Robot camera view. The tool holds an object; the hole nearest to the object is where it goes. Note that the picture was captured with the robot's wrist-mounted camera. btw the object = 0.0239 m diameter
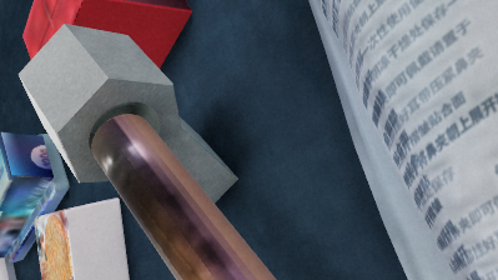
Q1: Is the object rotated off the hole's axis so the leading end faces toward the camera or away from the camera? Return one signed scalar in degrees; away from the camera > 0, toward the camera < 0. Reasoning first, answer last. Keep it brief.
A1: If it were straight, the object would be seen about 43° from end-on
It's seen about 43° from end-on
Its back end leans 43 - 43 = 0°
=> 0
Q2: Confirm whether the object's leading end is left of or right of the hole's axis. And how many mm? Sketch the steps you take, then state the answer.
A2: Leading end at (121, 139), hole at (126, 134)
Gap along the axis ≈ 0.4 mm
Pushed straight in, it lands at (120, 138)
Its miss has a component of 6.7 px left
Scale that way ≈ 2.67 px/mm
Offset = 6.7 / 2.67 = 2.5 mm
=> left, 2.5 mm
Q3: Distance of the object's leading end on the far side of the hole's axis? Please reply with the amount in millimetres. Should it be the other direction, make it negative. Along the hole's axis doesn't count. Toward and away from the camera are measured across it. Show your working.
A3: Leading end at (121, 139), hole at (126, 134)
Gap along the axis ≈ 0.4 mm
Pushed straight in, it lands at (120, 138)
Its miss has a component of 0.3 px away from the camera
Scale that way ≈ 2.01 px/mm
Offset = 0.3 / 2.01 = 0.1 mm
=> 0.1
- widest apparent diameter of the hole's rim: 76 px
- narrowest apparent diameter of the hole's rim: 57 px
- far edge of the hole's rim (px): (142, 156)
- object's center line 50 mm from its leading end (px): (185, 226)
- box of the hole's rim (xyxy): [88, 101, 160, 164]
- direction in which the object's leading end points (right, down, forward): [-0.58, -0.65, 0.50]
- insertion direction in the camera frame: [-0.58, -0.65, 0.48]
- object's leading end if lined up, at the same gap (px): (126, 135)
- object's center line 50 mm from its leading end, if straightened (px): (187, 227)
